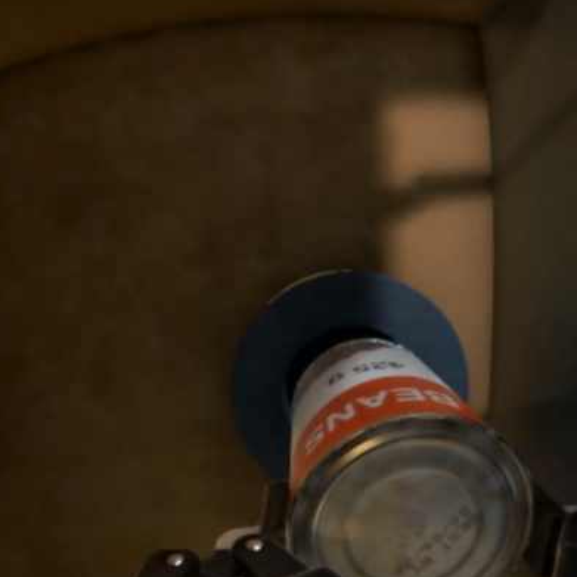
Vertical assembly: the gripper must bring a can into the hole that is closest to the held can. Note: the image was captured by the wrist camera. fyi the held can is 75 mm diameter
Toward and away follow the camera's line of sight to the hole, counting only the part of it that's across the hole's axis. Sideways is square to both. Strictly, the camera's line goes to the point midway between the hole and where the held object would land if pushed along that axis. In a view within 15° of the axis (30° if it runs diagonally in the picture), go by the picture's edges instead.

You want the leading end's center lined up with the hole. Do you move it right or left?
left
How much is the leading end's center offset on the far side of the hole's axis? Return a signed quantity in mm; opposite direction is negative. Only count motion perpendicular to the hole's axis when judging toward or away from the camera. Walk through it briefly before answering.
Leading end at [367, 413], hole at [352, 394]
Gap along the axis ≈ 27.7 mm
Pushed straight in, it lands at [361, 398]
Its miss has a component of 7.2 px away from the camera
Scale that way ≈ 1.76 px/mm
Offset = 7.2 / 1.76 = 4.1 mm
Answer: 4.1
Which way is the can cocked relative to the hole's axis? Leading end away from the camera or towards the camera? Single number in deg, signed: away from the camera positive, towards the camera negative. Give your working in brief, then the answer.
If it were straight, the can would be seen about 19° from end-on
It's seen about 20° from end-on
Its tail end leans 20 - 19 = 1° away from the camera, so its leading end points towards the camera
Answer: -1
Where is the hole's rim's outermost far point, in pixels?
[377, 453]
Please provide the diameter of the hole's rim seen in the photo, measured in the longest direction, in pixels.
138
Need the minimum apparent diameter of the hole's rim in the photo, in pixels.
132
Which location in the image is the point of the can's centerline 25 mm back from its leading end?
[374, 431]
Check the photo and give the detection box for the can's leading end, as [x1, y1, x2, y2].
[291, 338, 441, 481]
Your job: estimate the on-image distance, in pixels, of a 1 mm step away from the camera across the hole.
1.8
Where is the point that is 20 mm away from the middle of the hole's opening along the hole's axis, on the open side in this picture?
[356, 404]
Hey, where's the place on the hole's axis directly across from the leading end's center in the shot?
[358, 409]
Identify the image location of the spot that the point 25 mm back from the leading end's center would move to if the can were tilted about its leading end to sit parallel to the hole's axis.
[374, 430]
